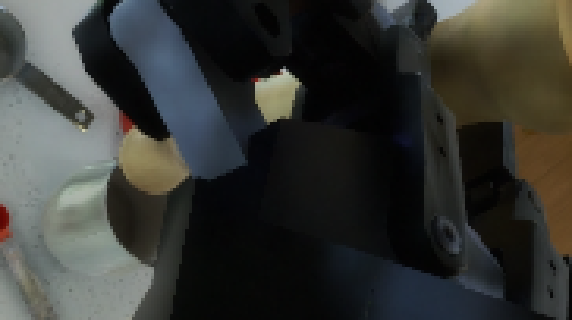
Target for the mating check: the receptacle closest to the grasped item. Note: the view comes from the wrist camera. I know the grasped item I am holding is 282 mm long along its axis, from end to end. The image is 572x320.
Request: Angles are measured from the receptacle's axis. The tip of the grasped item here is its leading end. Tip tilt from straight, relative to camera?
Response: 5° away from the camera.
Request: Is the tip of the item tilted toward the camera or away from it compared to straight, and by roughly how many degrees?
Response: Away from the camera, 5°
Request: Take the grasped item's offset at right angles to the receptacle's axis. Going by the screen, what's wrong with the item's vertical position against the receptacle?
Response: It's high
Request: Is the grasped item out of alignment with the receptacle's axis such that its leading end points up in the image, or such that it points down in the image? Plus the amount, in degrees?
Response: up, 3°
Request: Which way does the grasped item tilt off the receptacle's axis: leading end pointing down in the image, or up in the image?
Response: up
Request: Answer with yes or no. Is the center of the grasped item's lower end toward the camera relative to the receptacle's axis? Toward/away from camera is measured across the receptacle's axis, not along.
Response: yes
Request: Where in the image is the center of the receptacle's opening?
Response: (169, 202)
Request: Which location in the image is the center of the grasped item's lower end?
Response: (153, 157)
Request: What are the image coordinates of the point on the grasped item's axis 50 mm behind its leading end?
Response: (185, 148)
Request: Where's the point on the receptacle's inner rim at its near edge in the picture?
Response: (109, 224)
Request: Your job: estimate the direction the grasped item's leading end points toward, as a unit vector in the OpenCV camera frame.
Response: [-0.37, 0.08, 0.93]
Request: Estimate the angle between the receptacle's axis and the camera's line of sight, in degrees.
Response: 25°
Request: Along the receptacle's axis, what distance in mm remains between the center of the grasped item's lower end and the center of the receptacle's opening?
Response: Unclear from this far: roughly 0 to 15 mm. A closer look would help.
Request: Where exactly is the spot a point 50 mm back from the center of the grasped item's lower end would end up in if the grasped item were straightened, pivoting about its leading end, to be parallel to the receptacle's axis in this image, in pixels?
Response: (191, 141)
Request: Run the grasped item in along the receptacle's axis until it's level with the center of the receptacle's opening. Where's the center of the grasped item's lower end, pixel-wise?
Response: (149, 159)
